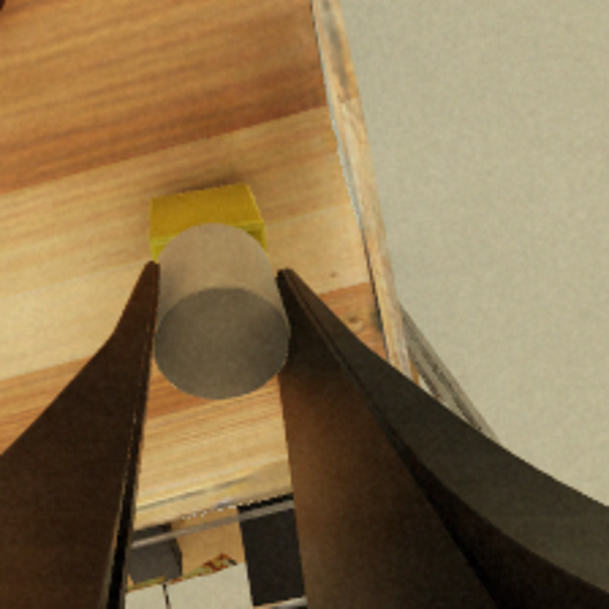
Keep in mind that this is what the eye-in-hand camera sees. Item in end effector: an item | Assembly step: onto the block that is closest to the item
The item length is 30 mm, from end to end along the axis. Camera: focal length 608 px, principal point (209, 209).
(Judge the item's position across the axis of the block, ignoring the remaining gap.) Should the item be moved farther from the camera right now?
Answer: Yes

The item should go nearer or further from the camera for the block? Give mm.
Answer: Further, 3.2 mm.

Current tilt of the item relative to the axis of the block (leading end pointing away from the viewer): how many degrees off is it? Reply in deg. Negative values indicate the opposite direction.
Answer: -0.4
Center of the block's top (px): (214, 280)
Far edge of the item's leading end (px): (221, 322)
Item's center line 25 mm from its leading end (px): (220, 332)
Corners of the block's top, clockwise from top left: (147, 242), (263, 221), (276, 316), (167, 336)
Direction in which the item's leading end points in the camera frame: [-0.06, -0.39, 0.92]
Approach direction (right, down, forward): [-0.09, -0.38, 0.92]
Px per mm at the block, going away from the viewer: 3.4
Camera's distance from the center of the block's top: 15.6 cm
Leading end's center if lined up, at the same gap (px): (215, 285)
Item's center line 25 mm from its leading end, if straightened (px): (222, 331)
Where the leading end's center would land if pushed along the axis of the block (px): (211, 270)
